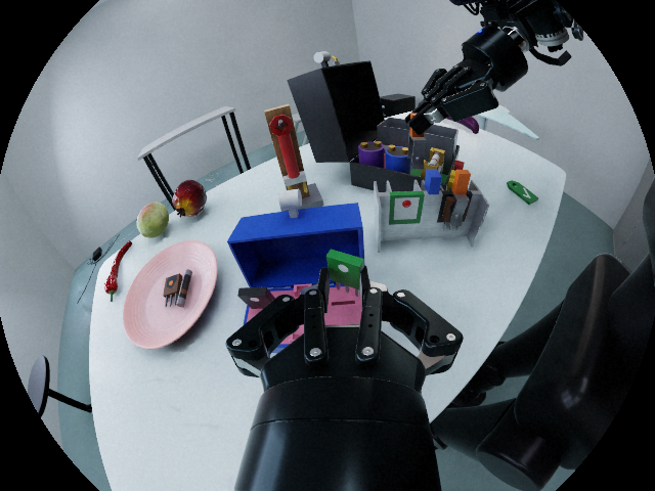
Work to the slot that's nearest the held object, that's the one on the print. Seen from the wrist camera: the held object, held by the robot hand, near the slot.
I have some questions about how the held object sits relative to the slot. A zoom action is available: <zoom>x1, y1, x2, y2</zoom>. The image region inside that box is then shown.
<zoom>280, 220, 390, 330</zoom>
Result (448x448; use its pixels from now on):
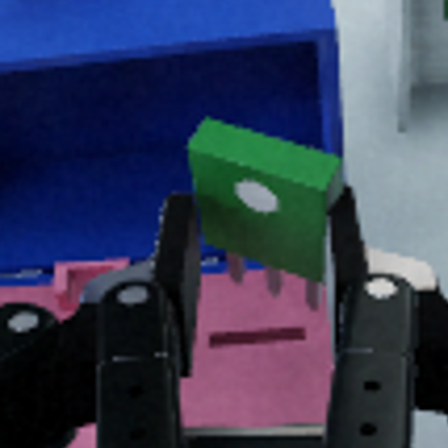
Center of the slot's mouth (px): (256, 336)
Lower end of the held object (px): (275, 296)
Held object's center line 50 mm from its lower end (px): (264, 165)
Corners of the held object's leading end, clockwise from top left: (237, 279), (318, 307), (315, 313), (233, 285)
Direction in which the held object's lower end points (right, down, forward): [0.11, 0.69, 0.71]
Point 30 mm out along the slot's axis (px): (245, 275)
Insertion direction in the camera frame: [0.14, 0.68, 0.72]
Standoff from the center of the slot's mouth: 0.0165 m
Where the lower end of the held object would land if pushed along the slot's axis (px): (280, 328)
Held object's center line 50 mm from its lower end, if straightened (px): (258, 168)
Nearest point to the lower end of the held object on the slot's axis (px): (250, 304)
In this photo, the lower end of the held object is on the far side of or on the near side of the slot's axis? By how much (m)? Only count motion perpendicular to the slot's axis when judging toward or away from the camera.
Far side, 0.0013 m
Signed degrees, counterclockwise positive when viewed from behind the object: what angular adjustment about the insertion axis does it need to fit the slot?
+27
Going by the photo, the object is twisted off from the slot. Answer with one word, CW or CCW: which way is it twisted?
CW
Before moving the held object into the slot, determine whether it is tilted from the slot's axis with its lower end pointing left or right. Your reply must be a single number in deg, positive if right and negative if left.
-2
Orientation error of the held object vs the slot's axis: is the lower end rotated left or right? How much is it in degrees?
Left, 2 degrees
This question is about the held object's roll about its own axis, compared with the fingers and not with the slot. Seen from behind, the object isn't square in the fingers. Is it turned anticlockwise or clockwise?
clockwise
